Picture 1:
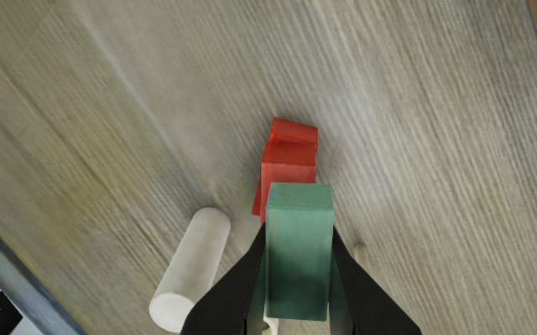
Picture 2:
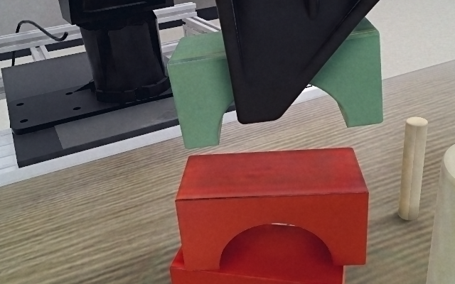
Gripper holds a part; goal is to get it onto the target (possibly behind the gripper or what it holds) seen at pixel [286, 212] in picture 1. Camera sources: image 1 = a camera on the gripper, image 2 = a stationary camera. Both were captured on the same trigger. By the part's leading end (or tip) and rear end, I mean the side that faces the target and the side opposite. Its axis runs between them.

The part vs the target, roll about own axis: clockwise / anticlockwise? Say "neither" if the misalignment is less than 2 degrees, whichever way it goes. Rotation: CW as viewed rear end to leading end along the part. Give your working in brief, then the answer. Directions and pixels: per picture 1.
Across its leading end, its midline runs from (270, 234) to (327, 237)
Matched to the target, that would run from (270, 234) to (327, 237)
So it's rolled about 0°
Answer: neither
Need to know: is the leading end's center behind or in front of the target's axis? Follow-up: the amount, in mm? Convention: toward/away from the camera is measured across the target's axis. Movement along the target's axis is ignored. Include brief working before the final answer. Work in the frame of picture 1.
Picture 1: leading end at (298, 236), target at (286, 212)
Picture 2: leading end at (279, 117), target at (269, 171)
Let g be the gap along the axis, d the offset away from picture 1's camera, and s the offset to the right in picture 1
s ≈ 7.7 mm
In picture 1 it looks 11.5 mm out along the axis: 0.52 g + 0.86 d - 0.03 s = 11.5
In picture 2 it looks 17.6 mm out along the axis: 0.86 g - 0.02 d + 0.51 s = 17.6
Solving: g = 16.0 mm, d = 4.0 mm
Answer: 4.0 mm behind
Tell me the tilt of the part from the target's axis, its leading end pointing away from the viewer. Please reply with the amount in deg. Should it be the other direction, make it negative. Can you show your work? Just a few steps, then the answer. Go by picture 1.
Leading end at (298, 236)
20 mm back along its center line: (298, 257)
If it were straight, that would be at (297, 260)
The difference has a component of 2.9 px toward the viewer
At about 1.7 px/mm, that's 2.9 / 1.7 = 1.7 mm
Its rear end leans asin(1.7 / 20) = 5° that way, so its leading end points away from the viewer
Answer: 5
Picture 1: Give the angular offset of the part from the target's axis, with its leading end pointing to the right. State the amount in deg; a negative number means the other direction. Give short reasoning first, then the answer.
Leading end at (298, 236)
20 mm back along its center line: (298, 257)
If it were straight, that would be at (297, 260)
The difference has a component of 0.2 px to the right
At about 2.11 px/mm, that's 0.2 / 2.11 = 0.1 mm
Its rear end leans asin(0.1 / 20) = 0° that way
Answer: 0
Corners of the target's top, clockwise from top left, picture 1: (259, 162), (316, 164), (311, 258), (259, 254)
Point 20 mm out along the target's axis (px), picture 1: (284, 232)
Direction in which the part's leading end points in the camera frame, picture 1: [0.09, -0.34, 0.94]
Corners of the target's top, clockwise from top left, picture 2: (186, 154), (353, 145), (370, 192), (173, 200)
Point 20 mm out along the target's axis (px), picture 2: (266, 116)
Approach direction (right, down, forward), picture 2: [0.09, 0.89, 0.45]
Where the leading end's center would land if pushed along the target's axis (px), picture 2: (281, 159)
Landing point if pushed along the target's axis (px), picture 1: (299, 219)
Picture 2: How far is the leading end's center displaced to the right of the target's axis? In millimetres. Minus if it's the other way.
4.3
